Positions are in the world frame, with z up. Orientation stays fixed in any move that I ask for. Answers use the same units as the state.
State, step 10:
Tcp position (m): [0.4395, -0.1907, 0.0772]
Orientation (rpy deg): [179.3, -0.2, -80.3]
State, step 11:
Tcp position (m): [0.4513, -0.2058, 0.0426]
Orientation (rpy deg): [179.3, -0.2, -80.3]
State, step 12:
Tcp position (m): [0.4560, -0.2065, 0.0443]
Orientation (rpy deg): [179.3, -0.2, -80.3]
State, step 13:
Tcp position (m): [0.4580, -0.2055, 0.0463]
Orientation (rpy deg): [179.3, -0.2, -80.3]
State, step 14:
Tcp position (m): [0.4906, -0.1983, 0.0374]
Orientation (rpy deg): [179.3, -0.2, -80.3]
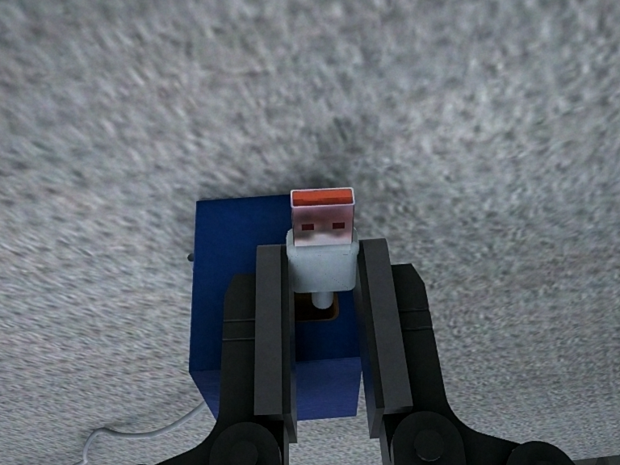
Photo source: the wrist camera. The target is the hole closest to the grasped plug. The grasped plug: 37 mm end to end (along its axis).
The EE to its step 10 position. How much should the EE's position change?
[-0.0511, 0.0076, 0.0398]
